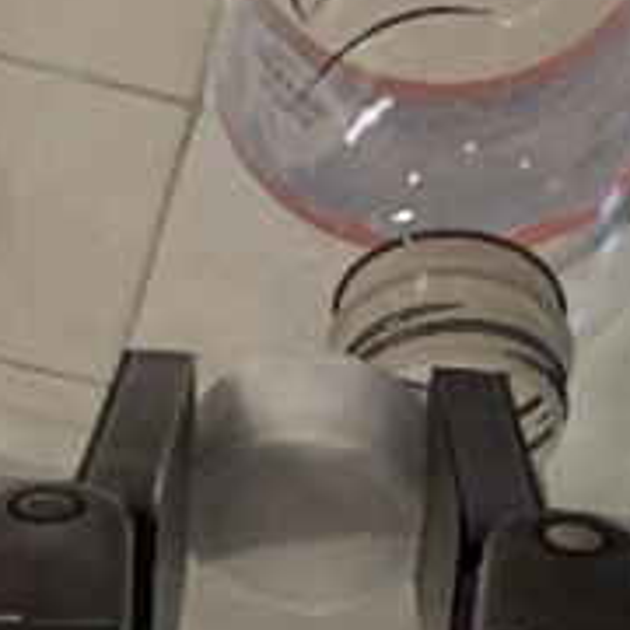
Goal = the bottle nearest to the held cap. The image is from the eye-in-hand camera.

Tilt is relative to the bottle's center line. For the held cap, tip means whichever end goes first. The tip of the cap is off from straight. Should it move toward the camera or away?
toward
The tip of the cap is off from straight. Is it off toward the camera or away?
away
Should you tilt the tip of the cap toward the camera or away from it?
toward
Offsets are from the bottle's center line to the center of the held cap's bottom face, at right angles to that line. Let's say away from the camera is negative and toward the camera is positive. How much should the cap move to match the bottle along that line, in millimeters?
-2.9 mm
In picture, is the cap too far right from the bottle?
No
